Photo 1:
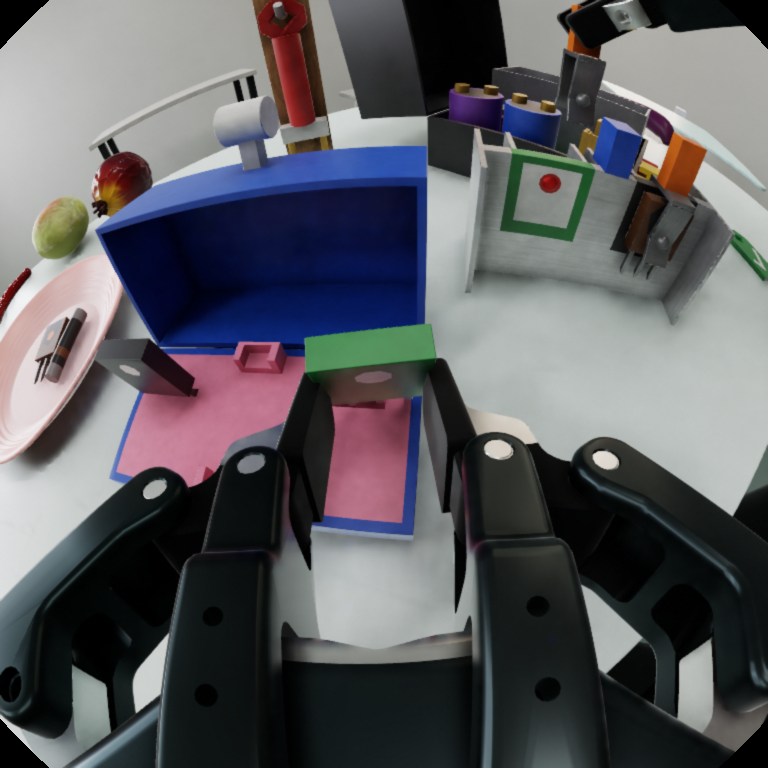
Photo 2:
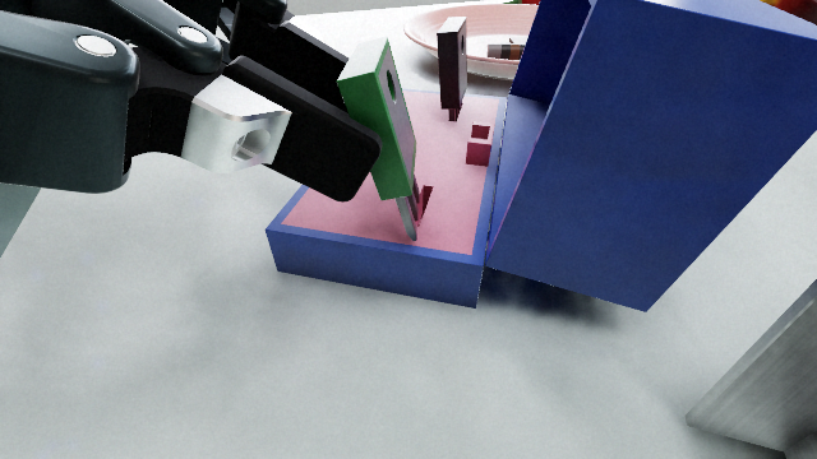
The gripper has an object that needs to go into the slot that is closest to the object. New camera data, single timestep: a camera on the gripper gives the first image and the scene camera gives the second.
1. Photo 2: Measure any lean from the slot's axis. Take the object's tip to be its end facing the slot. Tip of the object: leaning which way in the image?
Right
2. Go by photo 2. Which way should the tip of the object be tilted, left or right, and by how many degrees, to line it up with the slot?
Left, 14.7 degrees
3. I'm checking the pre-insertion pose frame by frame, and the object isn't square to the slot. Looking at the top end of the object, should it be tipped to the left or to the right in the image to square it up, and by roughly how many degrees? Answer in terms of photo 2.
To the right, about 14.7°
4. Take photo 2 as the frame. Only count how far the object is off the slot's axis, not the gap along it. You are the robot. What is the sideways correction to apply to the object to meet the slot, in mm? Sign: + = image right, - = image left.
+1.6 mm
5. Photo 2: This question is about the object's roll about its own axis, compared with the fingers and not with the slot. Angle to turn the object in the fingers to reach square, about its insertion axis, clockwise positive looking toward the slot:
+2.2°
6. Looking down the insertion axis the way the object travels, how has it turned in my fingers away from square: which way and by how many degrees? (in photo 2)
Counterclockwise, 2.2 degrees
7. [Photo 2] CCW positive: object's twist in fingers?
+2.2°
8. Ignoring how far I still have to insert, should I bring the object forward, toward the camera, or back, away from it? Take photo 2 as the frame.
I should bring it back.
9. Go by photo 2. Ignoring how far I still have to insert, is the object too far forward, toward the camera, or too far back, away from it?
It's too far forward.
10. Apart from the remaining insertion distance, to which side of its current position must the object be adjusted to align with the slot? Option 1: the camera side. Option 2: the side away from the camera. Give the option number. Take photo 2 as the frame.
2
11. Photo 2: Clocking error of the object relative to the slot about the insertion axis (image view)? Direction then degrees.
CCW 10.3 deg
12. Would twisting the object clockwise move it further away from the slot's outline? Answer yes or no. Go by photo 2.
No
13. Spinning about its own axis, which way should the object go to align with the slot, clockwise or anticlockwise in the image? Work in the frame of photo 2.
It should go clockwise.
